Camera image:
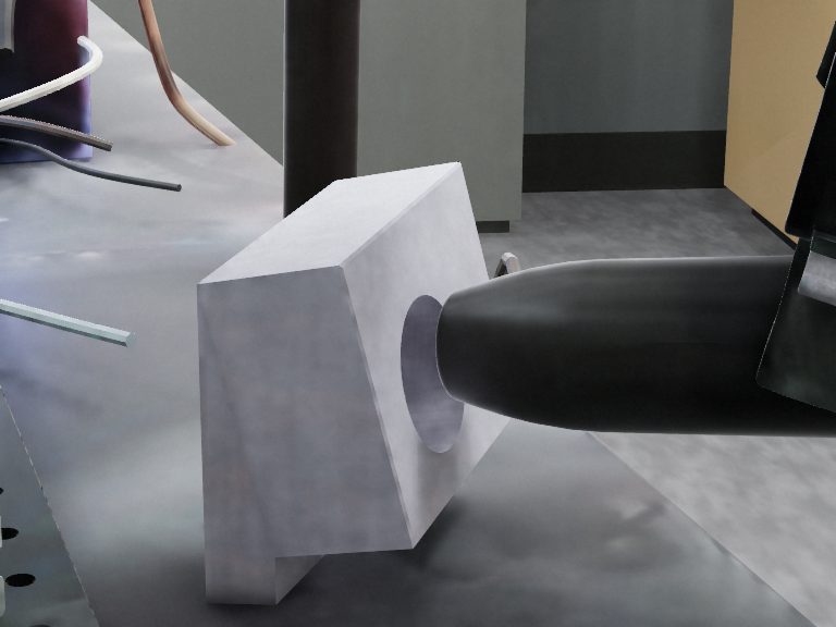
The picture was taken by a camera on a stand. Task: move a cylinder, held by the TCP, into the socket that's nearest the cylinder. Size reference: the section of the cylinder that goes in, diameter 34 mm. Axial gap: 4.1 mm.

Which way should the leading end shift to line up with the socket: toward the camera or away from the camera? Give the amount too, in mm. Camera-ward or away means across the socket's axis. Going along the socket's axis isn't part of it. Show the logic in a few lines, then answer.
Leading end at (452,345), socket at (433,373)
Gap along the axis ≈ 4.1 mm
Pushed straight in, it lands at (436,347)
Its miss has a component of 5.3 px away from the camera
Scale that way ≈ 1.68 px/mm
Offset = 5.3 / 1.68 = 3.2 mm
So: 3.2 mm toward
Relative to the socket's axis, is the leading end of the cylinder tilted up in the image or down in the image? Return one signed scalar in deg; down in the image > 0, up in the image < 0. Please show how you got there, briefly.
Leading end at (452,345)
50 mm back along its center line: (658,346)
If it were straight, that would be at (655,323)
The difference has a component of 23.7 px down in the image
At about 4.44 px/mm, that's 23.7 / 4.44 = 5.3 mm
Its rear end leans asin(5.3 / 50) = 6° that way, so its leading end points up in the image
So: -6
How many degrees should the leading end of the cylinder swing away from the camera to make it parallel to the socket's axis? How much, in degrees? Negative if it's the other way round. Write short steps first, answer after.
Leading end at (452,345)
50 mm back along its center line: (658,346)
If it were straight, that would be at (655,323)
The difference has a component of 1.5 px away from the camera
At about 1.27 px/mm, that's 1.5 / 1.27 = 1.2 mm
Its rear end leans asin(1.2 / 50) = 1° that way, so its leading end points toward the camera
So: +1
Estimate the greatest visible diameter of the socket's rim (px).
158
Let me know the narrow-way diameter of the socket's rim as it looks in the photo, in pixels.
62
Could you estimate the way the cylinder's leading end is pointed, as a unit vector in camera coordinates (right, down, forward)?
[-0.92, 0.00, 0.38]
